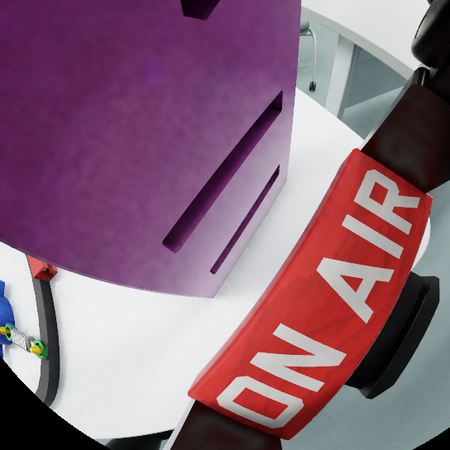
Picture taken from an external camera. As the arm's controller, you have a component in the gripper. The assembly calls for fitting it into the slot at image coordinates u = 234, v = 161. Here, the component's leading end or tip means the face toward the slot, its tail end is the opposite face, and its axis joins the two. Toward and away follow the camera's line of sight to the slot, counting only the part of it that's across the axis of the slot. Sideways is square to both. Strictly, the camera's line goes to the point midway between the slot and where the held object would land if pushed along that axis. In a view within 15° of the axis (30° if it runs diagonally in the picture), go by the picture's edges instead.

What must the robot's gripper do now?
Swing the component's tail end 5.8° up in the image and 6.8° toward the camera, pivoting on its leading end. Turn it 6.9° clockwise, as seen from its tail end. Move the component 22.9 mm up in the image and 19.6 mm away from the camera. Then slide it straight in.
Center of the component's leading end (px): x=277, y=276
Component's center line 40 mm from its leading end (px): x=403, y=338
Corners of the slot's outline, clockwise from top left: x=282, y=88, x=282, y=110, x=176, y=254, x=160, y=244
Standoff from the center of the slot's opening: 31.5 mm
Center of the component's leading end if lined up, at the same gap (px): x=318, y=200
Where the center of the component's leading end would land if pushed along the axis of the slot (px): x=172, y=212
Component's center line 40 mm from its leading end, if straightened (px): x=420, y=331
